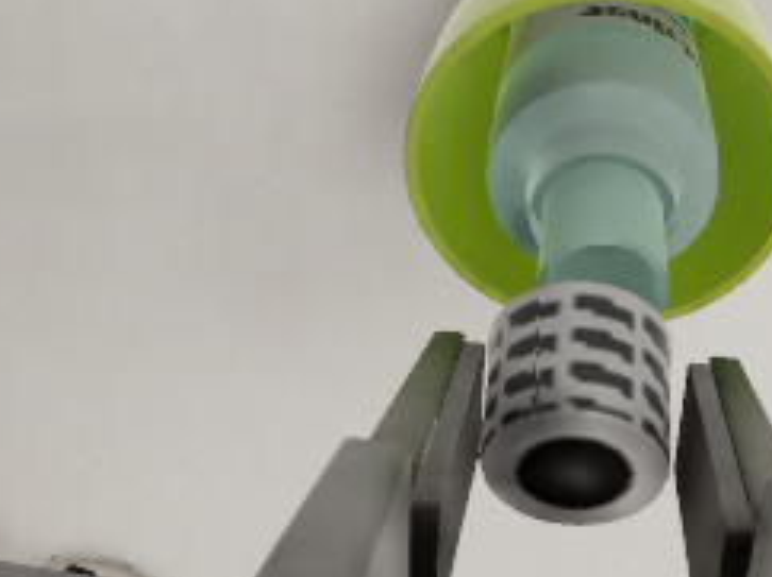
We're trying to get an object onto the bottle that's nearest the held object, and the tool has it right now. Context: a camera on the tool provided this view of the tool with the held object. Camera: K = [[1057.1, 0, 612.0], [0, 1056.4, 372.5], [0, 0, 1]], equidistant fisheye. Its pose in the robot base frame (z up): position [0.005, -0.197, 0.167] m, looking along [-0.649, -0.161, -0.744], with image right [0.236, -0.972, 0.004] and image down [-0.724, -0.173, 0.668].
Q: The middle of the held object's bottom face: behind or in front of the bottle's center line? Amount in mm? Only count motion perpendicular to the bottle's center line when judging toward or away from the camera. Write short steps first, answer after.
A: Leading end at [580, 350], bottle at [602, 291]
Gap along the axis ≈ 8.2 mm
Pushed straight on, it lands at [581, 315]
Its miss has a component of 24.5 px away from the viewer
Scale that way ≈ 5.17 px/mm
Offset = 24.5 / 5.17 = 4.7 mm
So: 4.7 mm behind

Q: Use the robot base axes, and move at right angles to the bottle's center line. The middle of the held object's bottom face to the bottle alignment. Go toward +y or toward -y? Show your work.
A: Move to the right ≈ 3.2 mm, along [0.21, -0.98, 0.00]
Move away from the viewer ≈ -4.7 mm, along [-0.98, -0.21, 0.00]
y: 3.2 × -0.98 + -4.7 × -0.21 = -2.1 mm
So: -y

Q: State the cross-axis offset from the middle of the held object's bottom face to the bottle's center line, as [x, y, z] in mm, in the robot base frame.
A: [5.3, -2.1, 0.0]

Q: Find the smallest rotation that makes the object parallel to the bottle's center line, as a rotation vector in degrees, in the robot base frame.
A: [0, 5, 0]

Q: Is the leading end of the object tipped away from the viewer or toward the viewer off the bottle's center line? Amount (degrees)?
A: 5° toward

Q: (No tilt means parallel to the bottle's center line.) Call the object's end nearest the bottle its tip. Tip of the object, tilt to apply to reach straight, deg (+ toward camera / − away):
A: -5°

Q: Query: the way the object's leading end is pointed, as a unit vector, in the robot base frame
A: [0.08, 0.00, -1.00]

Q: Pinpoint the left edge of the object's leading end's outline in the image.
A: [487, 348]

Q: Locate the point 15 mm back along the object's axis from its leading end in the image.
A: [576, 428]

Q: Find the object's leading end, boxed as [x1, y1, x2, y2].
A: [487, 281, 673, 412]

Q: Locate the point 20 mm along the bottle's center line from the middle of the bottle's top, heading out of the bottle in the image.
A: [602, 381]

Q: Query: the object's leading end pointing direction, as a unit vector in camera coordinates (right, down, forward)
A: [0.02, -0.72, 0.69]
